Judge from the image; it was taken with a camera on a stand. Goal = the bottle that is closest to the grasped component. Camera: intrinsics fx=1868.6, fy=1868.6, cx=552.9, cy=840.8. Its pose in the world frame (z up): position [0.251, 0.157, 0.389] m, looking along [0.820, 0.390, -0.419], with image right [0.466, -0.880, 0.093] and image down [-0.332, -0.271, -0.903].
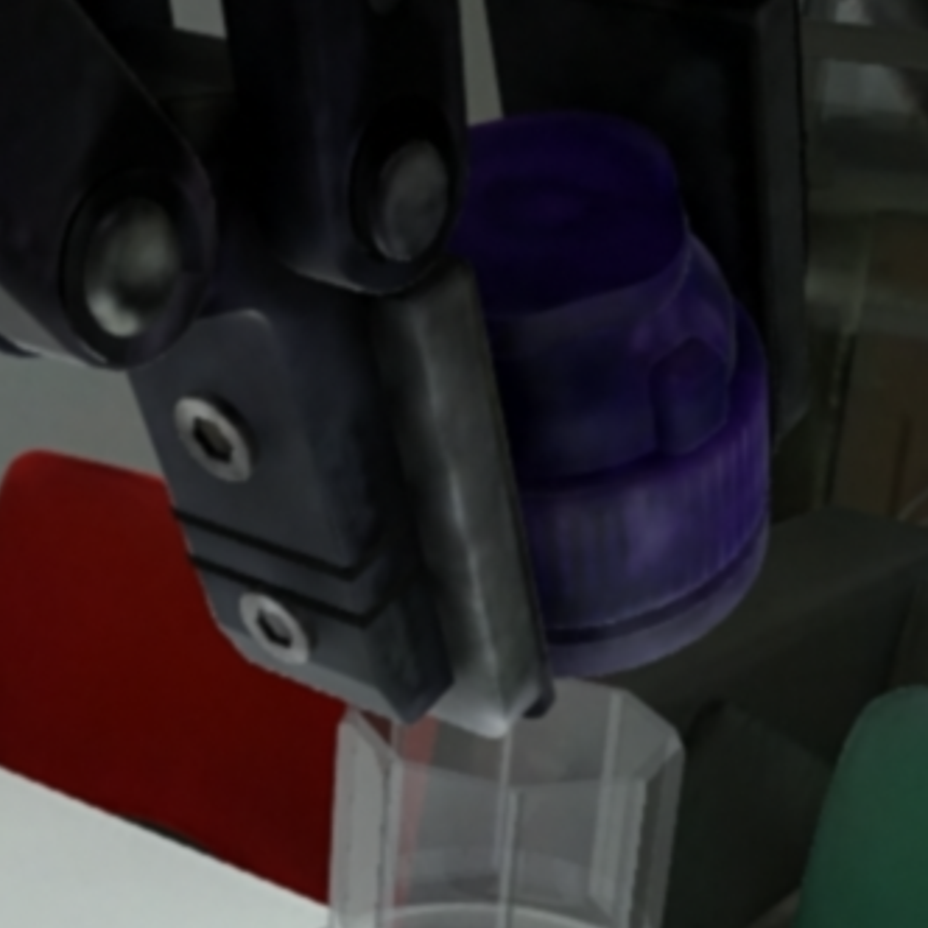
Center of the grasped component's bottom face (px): (558, 533)
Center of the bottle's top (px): (515, 723)
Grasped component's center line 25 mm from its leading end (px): (533, 252)
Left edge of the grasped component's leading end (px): (353, 535)
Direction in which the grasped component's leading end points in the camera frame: [0.07, 0.63, 0.77]
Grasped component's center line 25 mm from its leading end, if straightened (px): (591, 197)
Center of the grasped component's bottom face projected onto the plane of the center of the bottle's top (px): (543, 697)
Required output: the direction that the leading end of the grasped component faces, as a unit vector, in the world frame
[0.46, 0.07, -0.89]
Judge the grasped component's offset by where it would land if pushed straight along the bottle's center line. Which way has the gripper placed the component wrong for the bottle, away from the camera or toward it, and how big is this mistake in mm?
Away from the camera, 6 mm.
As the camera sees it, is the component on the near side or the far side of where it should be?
the far side
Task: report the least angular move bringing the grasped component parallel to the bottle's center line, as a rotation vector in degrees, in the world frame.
[-4, 27, 0]
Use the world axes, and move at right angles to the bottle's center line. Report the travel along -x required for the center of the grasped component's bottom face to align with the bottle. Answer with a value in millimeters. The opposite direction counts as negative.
7
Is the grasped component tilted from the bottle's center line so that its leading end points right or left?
Right
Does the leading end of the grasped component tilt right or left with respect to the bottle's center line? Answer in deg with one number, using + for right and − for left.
8
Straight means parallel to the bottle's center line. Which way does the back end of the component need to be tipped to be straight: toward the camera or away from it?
The back end needs to be tipped away from the camera.
